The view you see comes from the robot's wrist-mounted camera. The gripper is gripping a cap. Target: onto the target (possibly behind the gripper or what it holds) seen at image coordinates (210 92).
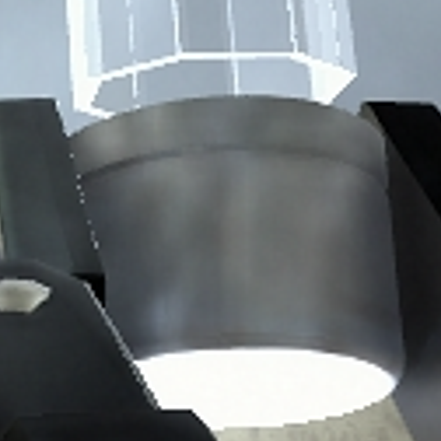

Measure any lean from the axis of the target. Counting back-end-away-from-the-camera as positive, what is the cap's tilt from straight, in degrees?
-8.7 degrees

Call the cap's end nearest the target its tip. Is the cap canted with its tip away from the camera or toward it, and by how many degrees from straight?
Tip away from the camera, 8.7°

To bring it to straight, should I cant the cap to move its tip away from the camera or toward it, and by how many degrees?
Tip toward the camera, 8.7°

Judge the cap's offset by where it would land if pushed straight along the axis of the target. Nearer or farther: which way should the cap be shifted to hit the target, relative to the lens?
Nearer

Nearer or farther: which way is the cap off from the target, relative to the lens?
Farther

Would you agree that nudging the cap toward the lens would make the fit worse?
No
